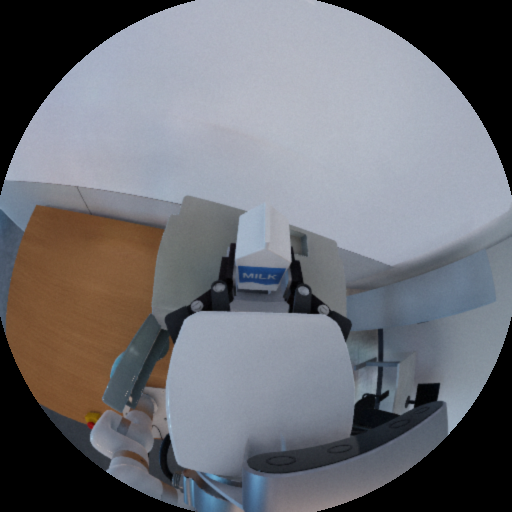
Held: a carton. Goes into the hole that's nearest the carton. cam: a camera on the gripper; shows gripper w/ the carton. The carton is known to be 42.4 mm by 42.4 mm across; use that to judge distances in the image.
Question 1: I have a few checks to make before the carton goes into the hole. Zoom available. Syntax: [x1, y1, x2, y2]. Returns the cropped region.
[200, 160, 340, 300]
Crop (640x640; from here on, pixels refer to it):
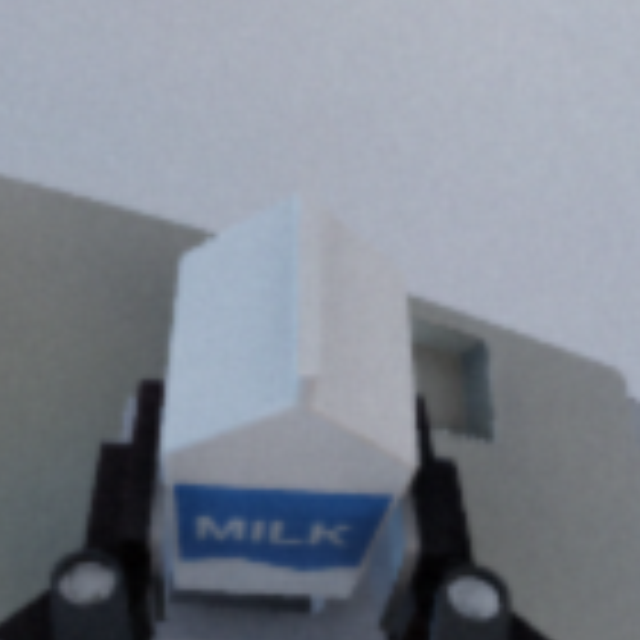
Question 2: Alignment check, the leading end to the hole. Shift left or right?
Left
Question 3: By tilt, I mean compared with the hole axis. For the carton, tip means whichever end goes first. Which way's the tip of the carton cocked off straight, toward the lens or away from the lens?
Away
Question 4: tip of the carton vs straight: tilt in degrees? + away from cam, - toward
+4°
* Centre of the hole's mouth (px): (239, 529)
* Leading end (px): (265, 514)
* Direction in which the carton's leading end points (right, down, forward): [-0.05, 0.46, 0.88]
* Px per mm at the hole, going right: 3.8
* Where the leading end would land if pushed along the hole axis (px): (262, 532)
